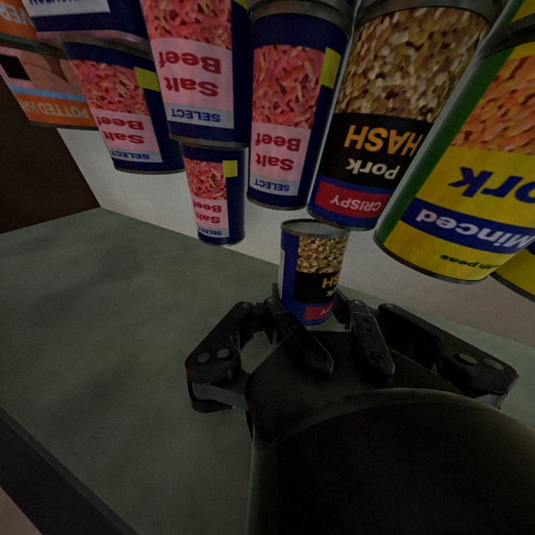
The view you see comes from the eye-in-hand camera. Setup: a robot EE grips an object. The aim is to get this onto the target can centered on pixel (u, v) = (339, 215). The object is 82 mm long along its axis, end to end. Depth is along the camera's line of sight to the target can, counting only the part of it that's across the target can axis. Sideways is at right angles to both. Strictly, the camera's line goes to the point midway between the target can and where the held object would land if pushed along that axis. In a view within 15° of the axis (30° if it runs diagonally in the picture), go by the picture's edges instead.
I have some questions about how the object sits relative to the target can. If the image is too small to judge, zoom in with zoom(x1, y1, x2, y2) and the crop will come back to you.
zoom(180, 120, 420, 360)
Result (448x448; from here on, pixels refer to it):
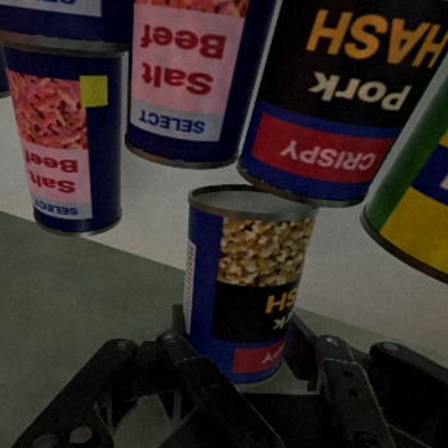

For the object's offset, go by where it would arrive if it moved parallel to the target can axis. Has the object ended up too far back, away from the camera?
No

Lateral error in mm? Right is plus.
-15.3 mm

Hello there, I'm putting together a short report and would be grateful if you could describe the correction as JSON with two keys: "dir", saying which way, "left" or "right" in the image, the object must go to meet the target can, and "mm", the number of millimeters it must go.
{"dir": "right", "mm": 15.3}

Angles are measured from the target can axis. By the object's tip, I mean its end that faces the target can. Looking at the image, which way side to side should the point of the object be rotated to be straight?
Right

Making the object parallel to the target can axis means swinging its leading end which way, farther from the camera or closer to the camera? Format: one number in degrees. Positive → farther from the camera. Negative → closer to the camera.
-10.8

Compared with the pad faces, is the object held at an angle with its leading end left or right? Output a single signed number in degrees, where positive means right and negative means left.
0.5

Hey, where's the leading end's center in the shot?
(251, 196)

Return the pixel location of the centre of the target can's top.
(298, 177)

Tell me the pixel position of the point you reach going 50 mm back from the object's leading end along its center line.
(236, 298)

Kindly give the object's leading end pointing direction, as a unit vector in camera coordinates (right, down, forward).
[0.02, -0.89, -0.45]

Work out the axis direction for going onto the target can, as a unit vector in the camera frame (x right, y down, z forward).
[0.09, -0.76, -0.65]

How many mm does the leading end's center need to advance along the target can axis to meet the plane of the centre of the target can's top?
6.5 mm

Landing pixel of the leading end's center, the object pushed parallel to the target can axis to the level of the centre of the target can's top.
(256, 181)

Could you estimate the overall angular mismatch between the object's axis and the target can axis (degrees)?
14.1°

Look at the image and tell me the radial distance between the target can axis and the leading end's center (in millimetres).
21.3 mm
